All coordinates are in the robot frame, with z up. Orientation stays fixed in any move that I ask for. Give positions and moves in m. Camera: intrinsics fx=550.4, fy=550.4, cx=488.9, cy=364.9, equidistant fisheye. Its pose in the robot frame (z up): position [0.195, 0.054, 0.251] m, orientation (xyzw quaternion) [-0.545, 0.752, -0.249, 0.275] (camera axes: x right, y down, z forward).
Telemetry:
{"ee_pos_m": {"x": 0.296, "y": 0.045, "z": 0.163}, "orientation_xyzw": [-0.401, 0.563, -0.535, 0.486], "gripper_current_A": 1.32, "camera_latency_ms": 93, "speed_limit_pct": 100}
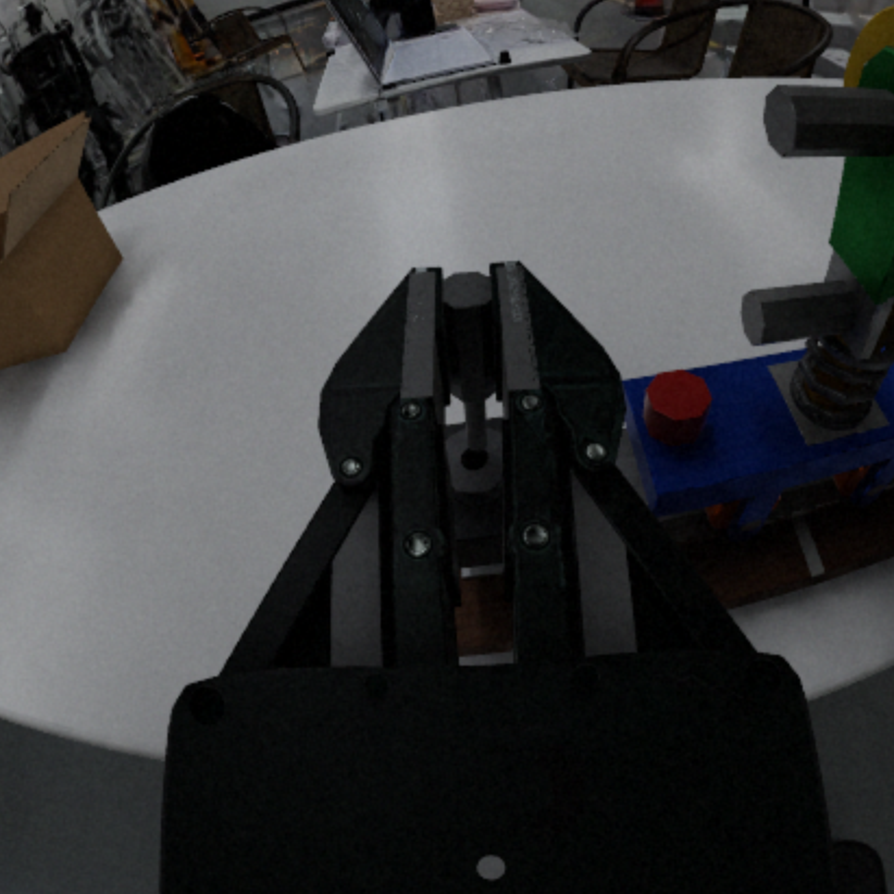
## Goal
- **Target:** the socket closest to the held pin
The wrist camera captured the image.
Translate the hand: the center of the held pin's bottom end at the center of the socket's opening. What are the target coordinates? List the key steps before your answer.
Now at {"x": 0.296, "y": 0.045, "z": 0.163}
Move by {"x": -0.001, "y": 0.002, "z": -0.004}
x: 0.296 - 0.001 = 0.295
y: 0.045 + 0.002 = 0.047
z: 0.163 - 0.004 = 0.159
Answer: {"x": 0.295, "y": 0.047, "z": 0.159}
